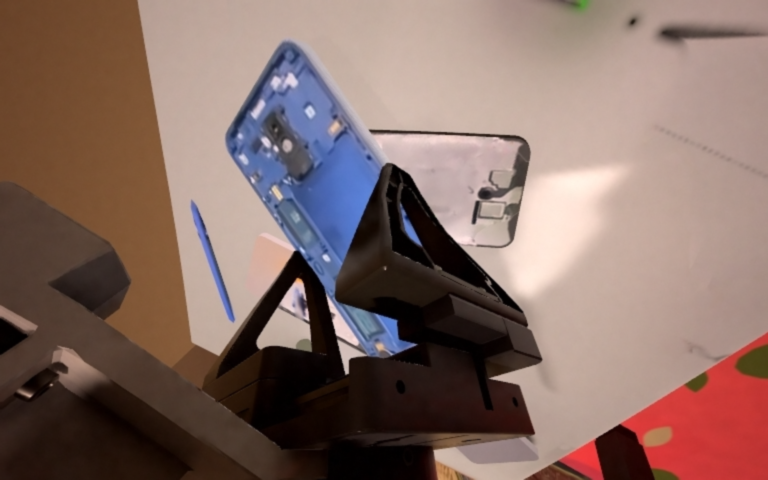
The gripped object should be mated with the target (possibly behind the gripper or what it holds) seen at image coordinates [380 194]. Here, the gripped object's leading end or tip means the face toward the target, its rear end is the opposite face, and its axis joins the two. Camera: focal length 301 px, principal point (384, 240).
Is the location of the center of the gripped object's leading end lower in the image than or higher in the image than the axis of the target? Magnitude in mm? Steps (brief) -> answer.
Leading end at (352, 226), target at (380, 194)
Gap along the axis ≈ 49.4 mm
Pushed straight on, it lands at (382, 193)
Its miss has a component of 1.9 px toward the top of the picture
Scale that way ≈ 1.4 px/mm
Offset = 1.9 / 1.4 = 1.4 mm
Final answer: 1.4 mm higher
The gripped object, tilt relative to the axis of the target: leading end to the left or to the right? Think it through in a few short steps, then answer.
Leading end at (352, 226)
10 mm back along its center line: (341, 231)
If it were straight, that would be at (345, 235)
The difference has a component of 3.5 px to the left
At about 1.84 px/mm, that's 3.5 / 1.84 = 1.9 mm
Its rear end leans asin(1.9 / 10) = 11° that way, so its leading end points to the right
Final answer: Right
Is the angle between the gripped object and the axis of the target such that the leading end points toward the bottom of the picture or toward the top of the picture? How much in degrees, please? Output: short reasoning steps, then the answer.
Leading end at (352, 226)
10 mm back along its center line: (341, 231)
If it were straight, that would be at (345, 235)
The difference has a component of 3.1 px toward the top of the picture
At about 1.73 px/mm, that's 3.1 / 1.73 = 1.8 mm
Its rear end leans asin(1.8 / 10) = 10° that way, so its leading end points toward the bottom of the picture
Final answer: 10° down
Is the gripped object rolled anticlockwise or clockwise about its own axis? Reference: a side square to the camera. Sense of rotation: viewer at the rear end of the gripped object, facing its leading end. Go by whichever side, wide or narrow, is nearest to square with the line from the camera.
Anticlockwise
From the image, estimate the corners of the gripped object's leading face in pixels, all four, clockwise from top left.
(300, 30), (516, 343), (394, 382), (234, 141)
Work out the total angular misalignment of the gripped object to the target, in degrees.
15
